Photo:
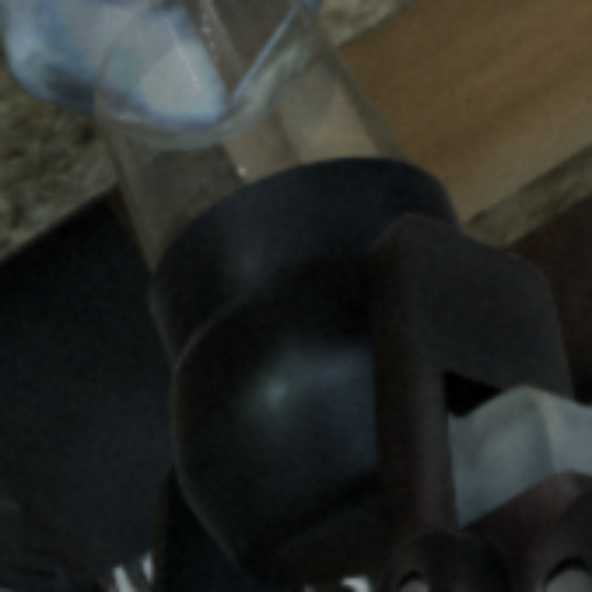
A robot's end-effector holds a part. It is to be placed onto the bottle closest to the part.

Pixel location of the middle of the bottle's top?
(294, 242)
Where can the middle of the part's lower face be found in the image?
(305, 265)
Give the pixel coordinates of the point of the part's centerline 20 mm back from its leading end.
(350, 380)
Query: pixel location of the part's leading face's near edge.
(260, 177)
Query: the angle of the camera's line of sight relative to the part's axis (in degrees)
58.1
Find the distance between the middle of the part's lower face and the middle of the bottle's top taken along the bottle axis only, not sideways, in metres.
0.006
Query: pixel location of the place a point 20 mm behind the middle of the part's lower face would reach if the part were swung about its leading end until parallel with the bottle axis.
(363, 375)
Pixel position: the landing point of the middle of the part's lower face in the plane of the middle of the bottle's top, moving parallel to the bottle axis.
(290, 235)
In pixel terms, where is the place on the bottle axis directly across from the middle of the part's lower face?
(310, 272)
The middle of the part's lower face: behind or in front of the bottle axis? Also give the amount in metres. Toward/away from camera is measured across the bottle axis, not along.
0.002 m in front
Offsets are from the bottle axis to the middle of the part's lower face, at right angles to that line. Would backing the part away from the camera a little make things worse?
No
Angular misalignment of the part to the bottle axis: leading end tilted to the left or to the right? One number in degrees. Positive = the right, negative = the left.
5.2
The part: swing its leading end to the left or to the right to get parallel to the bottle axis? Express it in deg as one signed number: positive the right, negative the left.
-5.2
